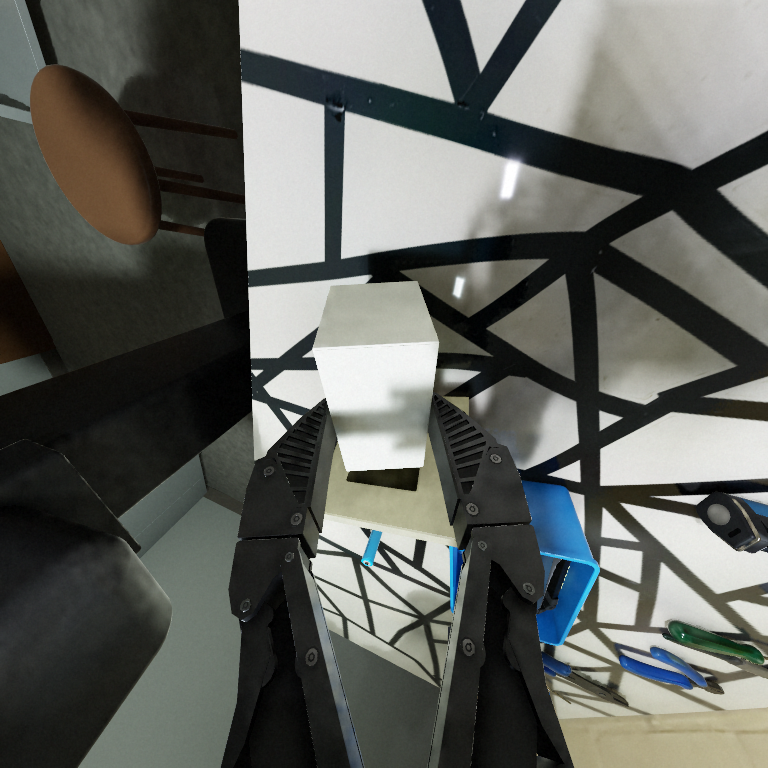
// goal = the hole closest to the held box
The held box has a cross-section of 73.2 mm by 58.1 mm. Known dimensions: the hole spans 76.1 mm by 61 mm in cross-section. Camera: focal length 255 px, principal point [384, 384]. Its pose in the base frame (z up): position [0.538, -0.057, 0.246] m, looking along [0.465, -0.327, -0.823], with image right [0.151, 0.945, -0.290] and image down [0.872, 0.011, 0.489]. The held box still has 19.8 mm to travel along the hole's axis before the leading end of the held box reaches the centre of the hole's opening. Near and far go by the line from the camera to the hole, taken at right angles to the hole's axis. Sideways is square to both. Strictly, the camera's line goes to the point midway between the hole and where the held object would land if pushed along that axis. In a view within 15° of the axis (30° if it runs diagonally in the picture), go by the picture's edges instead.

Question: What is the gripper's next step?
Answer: Tilt the held box's back end 13.1° to the left, pivoting on its leading end. Twist it 16.0° clockwise, as seen from its back end. Shift the held box 2.5 mm nearer to the camera. Then slide it straight in.

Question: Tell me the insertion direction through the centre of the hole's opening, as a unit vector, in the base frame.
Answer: [0.93, 0.00, -0.35]

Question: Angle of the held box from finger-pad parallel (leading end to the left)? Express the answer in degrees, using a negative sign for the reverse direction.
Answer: -0.4

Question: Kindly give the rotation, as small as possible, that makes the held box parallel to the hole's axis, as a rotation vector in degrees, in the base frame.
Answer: [4, 8, 10]
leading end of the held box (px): [383, 430]
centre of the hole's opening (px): [389, 443]
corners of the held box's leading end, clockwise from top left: [351, 400], [411, 397], [423, 467], [346, 472]
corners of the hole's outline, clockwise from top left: [368, 407], [427, 410], [416, 491], [345, 481]
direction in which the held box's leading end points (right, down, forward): [0.04, 0.73, 0.68]
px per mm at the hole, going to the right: 1.1
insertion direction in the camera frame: [0.24, 0.64, 0.73]
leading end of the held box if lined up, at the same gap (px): [383, 432]
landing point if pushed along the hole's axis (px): [388, 441]
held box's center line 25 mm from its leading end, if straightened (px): [375, 413]
